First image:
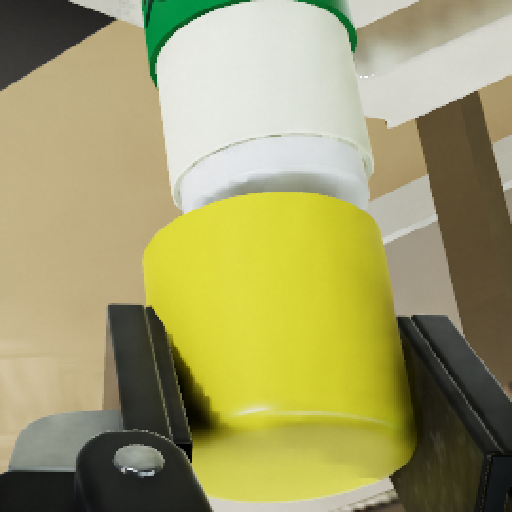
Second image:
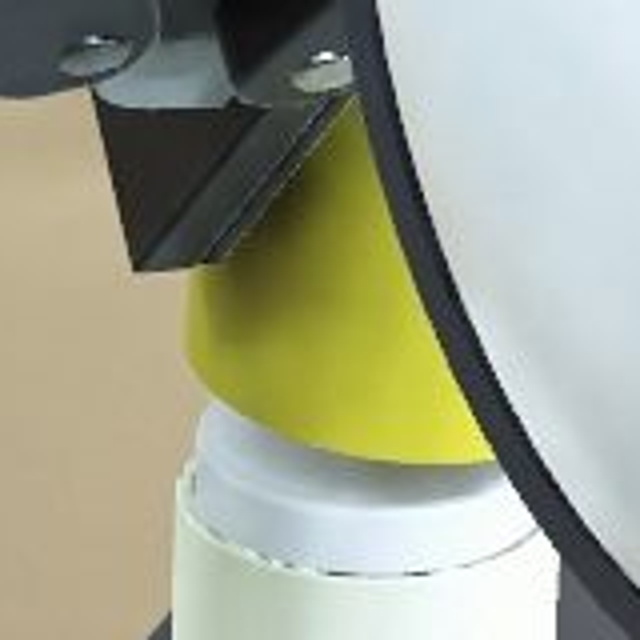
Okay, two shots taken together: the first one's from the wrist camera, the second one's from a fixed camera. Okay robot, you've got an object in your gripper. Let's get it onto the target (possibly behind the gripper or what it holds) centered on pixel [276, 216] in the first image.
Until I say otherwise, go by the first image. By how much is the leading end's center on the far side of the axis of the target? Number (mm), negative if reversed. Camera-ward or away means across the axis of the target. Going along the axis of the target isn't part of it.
0.2
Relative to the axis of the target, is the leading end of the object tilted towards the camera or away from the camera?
Away
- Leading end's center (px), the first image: [260, 253]
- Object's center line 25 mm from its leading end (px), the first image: [284, 430]
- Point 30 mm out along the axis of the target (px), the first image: [311, 432]
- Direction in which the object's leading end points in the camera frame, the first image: [-0.02, -0.86, 0.51]
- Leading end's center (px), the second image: [403, 354]
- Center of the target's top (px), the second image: [371, 427]
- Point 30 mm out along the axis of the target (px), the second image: [385, 40]
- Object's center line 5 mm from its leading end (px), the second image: [409, 292]
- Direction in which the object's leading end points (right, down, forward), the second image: [-0.11, 0.88, 0.47]
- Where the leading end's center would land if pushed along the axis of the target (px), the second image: [401, 416]
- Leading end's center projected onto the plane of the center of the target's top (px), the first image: [255, 220]
